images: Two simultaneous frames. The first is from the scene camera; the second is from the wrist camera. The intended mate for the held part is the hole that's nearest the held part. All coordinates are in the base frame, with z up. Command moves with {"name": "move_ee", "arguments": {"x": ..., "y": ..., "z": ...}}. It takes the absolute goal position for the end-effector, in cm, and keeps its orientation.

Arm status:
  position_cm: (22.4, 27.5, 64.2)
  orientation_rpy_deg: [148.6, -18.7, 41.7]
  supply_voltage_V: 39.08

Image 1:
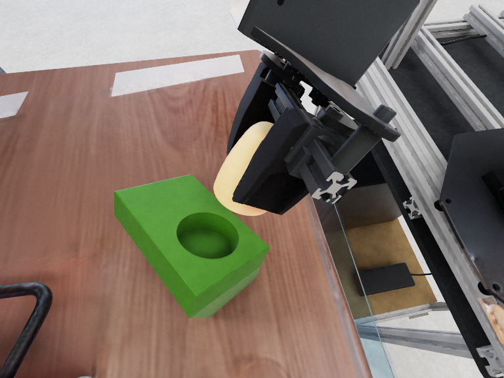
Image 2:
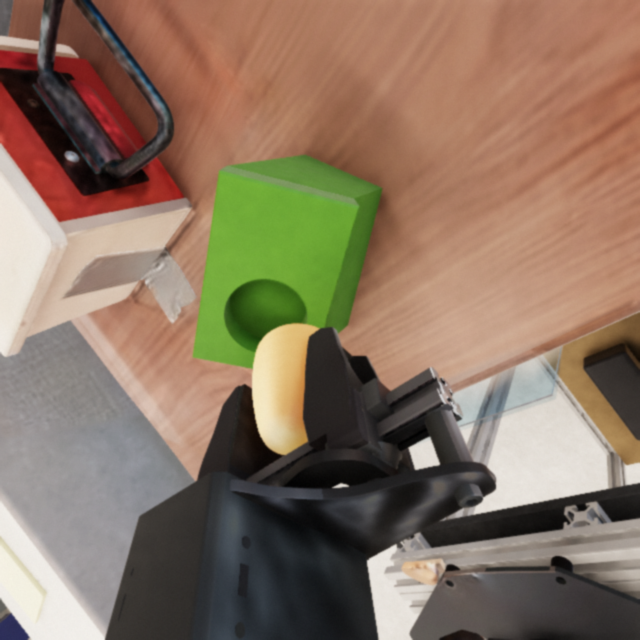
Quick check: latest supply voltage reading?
39.08 V

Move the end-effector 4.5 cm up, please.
{"name": "move_ee", "arguments": {"x": 22.4, "y": 27.5, "z": 68.7}}
